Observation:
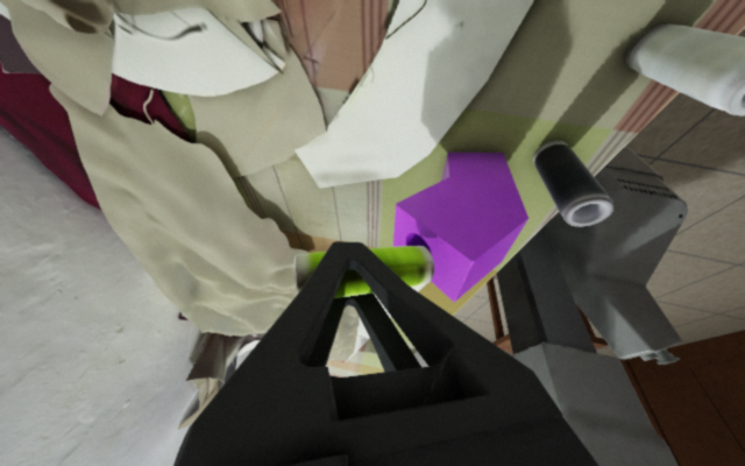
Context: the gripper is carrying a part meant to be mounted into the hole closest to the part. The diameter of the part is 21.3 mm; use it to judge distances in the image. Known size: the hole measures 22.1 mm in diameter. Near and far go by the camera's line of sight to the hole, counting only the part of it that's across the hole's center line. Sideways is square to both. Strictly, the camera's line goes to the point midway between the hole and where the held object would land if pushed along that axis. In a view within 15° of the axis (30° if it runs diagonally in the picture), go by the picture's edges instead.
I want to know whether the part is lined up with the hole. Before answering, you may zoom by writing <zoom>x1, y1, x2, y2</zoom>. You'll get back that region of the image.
<zoom>220, 100, 480, 360</zoom>
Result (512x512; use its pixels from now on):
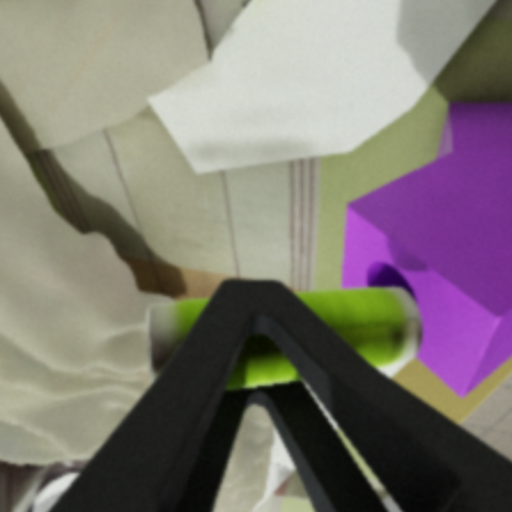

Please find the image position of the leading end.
(401, 324)

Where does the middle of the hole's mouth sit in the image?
(391, 293)

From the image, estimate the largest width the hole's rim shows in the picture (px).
72 px

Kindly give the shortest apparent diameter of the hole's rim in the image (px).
38 px

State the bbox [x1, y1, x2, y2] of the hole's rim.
[366, 261, 418, 325]

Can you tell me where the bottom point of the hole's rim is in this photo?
(412, 323)

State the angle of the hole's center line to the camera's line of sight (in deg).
58.0°

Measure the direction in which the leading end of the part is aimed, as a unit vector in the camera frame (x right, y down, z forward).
[0.93, -0.04, 0.37]

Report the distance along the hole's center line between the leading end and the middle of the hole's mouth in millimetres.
10.6 mm

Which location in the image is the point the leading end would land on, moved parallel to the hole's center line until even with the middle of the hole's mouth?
(428, 305)

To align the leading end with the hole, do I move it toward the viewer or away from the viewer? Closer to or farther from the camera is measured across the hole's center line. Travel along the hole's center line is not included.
away

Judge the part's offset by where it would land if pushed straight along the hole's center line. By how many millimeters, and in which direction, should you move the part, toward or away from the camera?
12.3 mm away from the camera

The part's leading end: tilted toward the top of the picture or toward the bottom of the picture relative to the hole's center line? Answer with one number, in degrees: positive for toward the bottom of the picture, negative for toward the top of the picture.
23.5

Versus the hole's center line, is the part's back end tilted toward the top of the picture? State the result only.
yes
